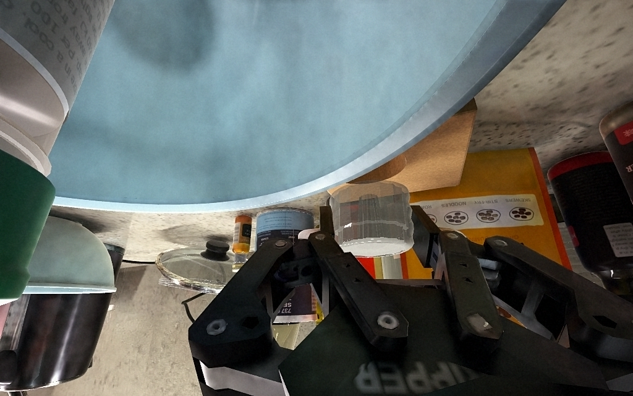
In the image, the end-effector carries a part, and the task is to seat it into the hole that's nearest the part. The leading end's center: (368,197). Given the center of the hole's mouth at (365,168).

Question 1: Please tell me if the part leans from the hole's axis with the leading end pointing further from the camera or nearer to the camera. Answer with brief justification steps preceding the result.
If it were straight, the part would be seen about 69° from end-on
It's seen about 67° from end-on
Its tail end leans 69 - 67 = 2° nearer to the camera, so its leading end points further from the camera
Answer: further
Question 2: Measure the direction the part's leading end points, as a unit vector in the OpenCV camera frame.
[0.00, -0.92, 0.40]
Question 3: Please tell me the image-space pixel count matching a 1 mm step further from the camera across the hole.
0.7
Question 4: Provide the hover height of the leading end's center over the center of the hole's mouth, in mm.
19.5 mm
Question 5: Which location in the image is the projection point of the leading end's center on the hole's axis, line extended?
(368,195)
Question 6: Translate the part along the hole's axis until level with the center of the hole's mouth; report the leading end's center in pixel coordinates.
(365,170)
